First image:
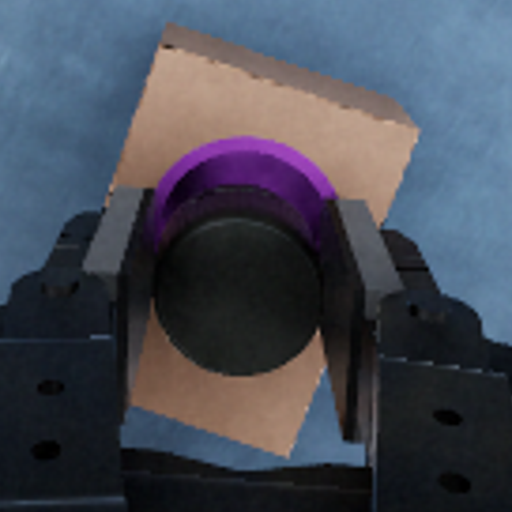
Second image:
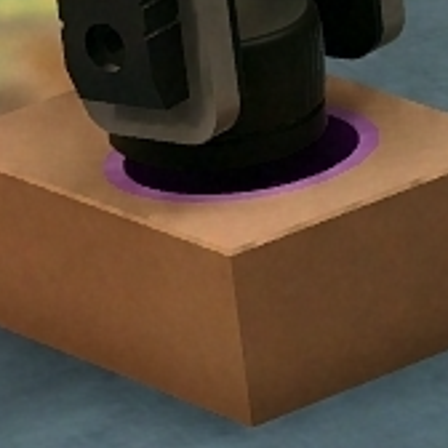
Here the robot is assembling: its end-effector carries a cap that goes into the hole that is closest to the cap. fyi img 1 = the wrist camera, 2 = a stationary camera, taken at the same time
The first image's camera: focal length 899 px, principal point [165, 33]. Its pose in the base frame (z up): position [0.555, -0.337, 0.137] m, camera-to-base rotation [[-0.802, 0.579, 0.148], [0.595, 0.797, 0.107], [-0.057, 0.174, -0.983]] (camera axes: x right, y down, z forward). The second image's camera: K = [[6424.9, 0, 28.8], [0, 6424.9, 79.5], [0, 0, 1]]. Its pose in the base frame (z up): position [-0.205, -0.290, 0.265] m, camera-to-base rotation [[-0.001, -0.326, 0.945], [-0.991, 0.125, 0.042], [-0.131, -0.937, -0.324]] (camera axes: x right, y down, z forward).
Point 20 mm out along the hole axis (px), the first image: [248, 281]
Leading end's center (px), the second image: [217, 130]
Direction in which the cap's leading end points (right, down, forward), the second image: [0.09, 0.93, 0.36]

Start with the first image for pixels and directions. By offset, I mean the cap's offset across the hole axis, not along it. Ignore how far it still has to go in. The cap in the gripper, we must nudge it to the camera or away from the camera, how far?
To the camera, 4.3 mm.

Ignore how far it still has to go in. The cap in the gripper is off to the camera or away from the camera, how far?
Away from the camera, 4.3 mm.

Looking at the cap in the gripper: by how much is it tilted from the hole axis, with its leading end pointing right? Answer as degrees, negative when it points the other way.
-1
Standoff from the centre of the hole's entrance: 1.9 mm
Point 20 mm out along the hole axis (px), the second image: [222, 8]
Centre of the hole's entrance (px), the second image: [241, 151]

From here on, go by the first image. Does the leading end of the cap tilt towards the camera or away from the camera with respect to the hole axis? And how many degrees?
Away, 3 degrees

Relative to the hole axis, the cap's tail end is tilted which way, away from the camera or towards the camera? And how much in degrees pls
Towards, 3 degrees
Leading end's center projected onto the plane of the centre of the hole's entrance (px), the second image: [219, 144]
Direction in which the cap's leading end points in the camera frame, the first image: [0.05, -0.11, 0.99]
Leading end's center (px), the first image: [236, 260]
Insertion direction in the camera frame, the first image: [0.06, -0.17, 0.98]
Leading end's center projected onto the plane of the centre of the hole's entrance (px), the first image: [236, 255]
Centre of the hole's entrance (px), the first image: [244, 233]

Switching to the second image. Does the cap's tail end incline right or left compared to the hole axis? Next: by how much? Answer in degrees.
Right, 3 degrees

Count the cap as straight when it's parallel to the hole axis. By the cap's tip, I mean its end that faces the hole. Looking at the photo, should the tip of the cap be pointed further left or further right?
It should be pointed further right.
